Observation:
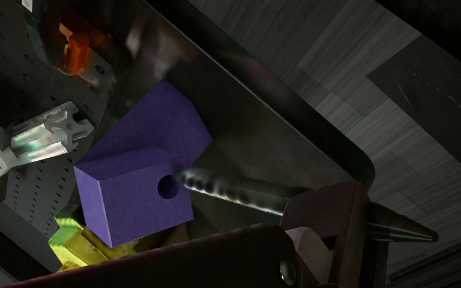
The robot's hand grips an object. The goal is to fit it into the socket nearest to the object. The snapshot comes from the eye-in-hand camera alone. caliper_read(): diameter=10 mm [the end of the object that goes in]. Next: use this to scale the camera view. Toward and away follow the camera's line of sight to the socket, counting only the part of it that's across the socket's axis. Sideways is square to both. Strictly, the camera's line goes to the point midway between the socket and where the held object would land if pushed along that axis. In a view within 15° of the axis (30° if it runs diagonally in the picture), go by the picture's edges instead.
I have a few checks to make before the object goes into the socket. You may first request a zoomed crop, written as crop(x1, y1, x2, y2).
crop(130, 130, 230, 230)
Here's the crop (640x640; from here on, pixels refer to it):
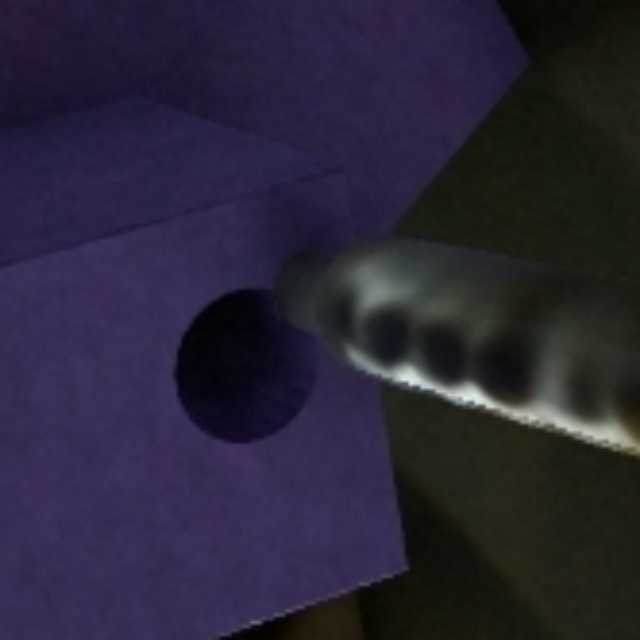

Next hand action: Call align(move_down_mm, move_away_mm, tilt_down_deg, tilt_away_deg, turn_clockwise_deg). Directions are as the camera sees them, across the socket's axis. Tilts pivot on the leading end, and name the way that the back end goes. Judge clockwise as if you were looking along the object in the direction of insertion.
align(6.9, -1.3, 3, 7, 0)

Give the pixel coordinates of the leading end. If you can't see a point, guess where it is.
(311, 289)

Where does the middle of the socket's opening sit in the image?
(247, 365)

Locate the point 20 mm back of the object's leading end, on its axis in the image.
(424, 317)

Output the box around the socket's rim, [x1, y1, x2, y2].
[174, 287, 319, 443]

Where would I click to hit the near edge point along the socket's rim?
(182, 337)

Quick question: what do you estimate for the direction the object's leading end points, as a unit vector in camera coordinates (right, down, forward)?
[-0.47, -0.04, 0.88]

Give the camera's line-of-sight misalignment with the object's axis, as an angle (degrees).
23

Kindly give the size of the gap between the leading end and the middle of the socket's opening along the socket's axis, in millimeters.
1.6

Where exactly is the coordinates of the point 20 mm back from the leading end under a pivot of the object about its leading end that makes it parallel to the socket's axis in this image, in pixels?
(445, 345)

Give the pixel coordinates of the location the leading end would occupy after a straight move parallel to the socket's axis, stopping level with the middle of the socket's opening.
(301, 285)

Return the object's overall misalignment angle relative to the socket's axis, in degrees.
7
